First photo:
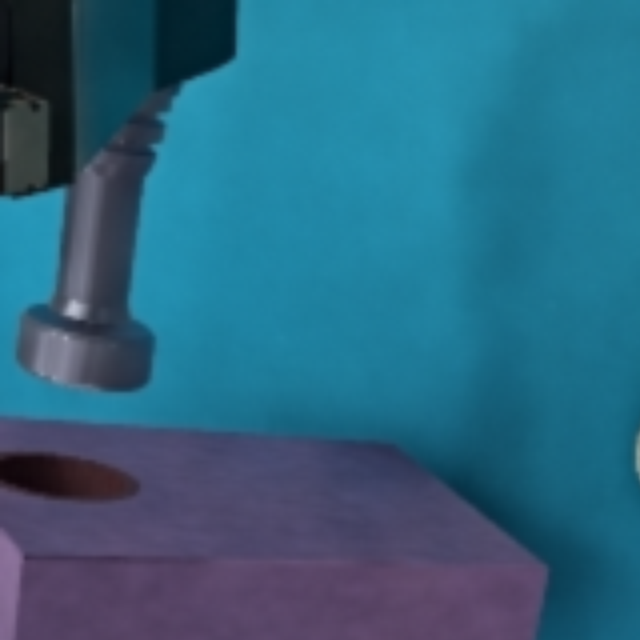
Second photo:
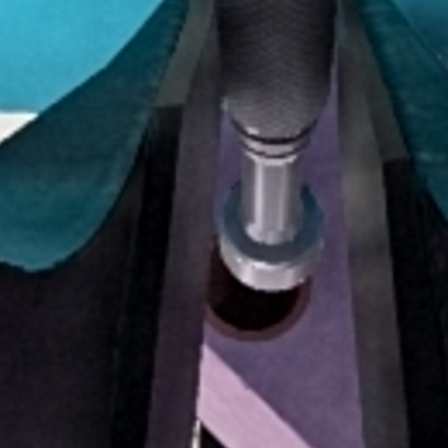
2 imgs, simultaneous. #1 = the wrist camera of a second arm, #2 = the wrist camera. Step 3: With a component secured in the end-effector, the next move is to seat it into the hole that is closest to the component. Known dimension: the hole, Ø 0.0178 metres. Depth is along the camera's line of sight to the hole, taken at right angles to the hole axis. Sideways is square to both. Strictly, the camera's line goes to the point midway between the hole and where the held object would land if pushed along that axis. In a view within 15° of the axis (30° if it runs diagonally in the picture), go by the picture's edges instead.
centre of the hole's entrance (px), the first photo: (58, 476)
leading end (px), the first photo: (83, 374)
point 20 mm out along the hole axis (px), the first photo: (71, 352)
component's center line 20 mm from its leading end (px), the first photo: (98, 244)
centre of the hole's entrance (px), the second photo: (251, 280)
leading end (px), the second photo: (271, 242)
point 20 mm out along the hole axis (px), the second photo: (251, 223)
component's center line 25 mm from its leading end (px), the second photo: (272, 159)
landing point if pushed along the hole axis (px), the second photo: (270, 292)
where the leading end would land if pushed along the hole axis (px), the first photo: (71, 485)
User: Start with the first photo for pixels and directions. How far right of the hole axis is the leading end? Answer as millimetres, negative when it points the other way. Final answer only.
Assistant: 2
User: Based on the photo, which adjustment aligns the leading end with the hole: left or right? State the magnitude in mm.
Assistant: 2 mm left
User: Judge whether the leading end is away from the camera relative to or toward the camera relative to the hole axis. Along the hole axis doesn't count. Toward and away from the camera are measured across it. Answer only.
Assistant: toward
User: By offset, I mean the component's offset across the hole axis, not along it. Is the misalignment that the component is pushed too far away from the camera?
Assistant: No
